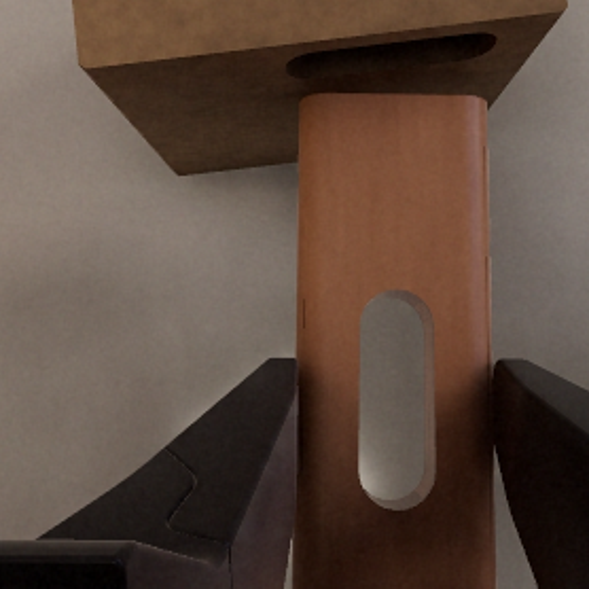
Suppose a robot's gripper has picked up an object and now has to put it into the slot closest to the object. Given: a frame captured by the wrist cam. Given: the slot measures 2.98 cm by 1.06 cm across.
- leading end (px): (392, 105)
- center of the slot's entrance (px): (390, 56)
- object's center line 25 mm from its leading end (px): (392, 265)
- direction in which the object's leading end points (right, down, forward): [0.01, -0.99, 0.14]
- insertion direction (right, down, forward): [-0.12, -0.99, 0.07]
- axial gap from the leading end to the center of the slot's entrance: 4.0 mm
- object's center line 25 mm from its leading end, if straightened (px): (412, 266)
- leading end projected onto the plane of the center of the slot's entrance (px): (389, 80)
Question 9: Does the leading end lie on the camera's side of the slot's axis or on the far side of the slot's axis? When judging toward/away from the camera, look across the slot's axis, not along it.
far side
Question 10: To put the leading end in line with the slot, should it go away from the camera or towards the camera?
towards
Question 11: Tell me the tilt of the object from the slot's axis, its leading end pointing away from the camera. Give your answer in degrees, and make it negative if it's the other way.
5.3
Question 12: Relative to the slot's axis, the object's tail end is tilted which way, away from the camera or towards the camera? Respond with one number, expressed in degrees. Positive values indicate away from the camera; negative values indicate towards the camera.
-5.3
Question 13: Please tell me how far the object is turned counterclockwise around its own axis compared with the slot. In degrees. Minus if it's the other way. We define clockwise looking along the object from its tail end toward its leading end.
-1.3
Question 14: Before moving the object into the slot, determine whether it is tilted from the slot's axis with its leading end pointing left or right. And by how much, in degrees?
6.8° right
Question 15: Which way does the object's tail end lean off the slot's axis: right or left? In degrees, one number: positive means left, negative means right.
6.8
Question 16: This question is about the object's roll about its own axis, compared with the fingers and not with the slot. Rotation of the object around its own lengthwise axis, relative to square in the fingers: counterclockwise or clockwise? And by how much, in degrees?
0.1° counterclockwise
